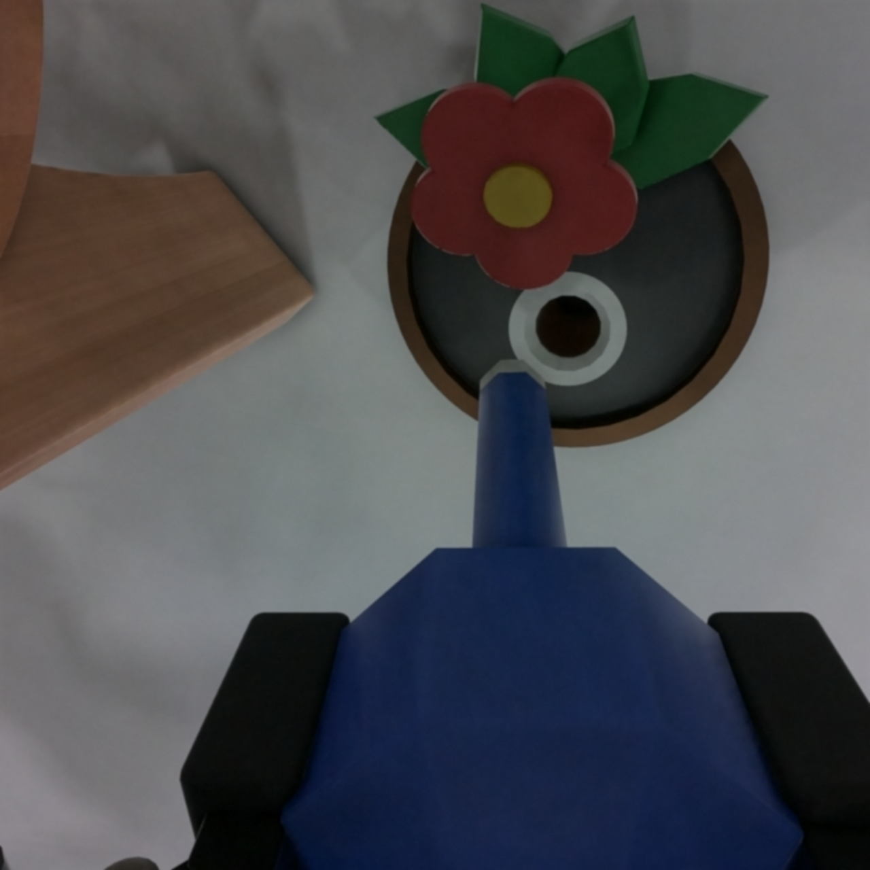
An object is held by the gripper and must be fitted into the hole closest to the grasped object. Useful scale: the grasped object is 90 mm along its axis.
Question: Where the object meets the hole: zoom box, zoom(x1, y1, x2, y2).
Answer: zoom(390, 200, 710, 520)
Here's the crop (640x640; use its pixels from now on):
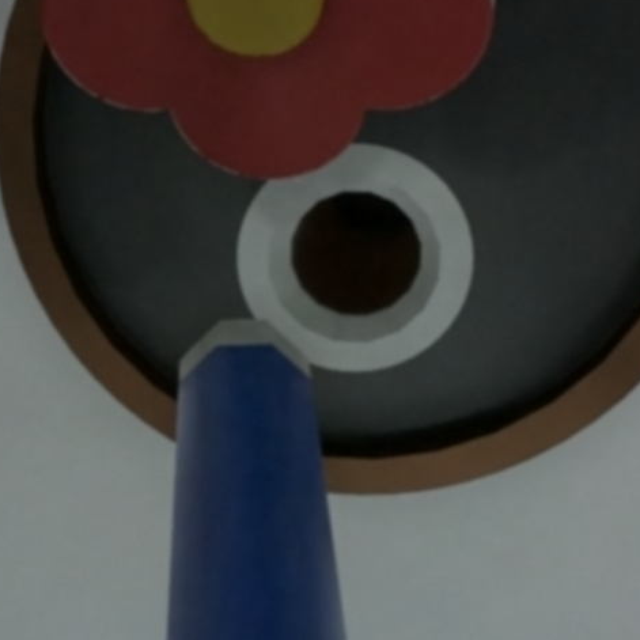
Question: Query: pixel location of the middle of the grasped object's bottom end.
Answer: (243, 367)
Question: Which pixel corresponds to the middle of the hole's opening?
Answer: (352, 260)
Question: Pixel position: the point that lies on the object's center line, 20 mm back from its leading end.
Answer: (248, 485)
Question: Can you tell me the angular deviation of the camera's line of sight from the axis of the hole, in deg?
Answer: 16°
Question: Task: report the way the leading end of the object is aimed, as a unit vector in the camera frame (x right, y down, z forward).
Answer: [0.07, -0.47, 0.88]
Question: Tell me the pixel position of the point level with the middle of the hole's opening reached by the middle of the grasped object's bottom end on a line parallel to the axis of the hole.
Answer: (285, 282)
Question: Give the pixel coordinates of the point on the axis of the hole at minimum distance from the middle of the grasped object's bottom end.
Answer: (322, 344)
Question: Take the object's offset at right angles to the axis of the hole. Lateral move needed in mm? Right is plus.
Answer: 5 mm
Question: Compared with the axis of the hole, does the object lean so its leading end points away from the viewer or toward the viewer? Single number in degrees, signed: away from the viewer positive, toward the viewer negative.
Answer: -1
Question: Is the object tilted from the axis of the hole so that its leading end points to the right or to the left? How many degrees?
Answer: Left, 11°
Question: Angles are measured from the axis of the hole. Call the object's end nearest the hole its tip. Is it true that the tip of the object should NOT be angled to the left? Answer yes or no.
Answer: yes
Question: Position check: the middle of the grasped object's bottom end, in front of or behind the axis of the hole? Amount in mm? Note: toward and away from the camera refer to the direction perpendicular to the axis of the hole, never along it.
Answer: Behind, 4 mm
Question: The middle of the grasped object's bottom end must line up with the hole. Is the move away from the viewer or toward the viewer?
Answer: Toward
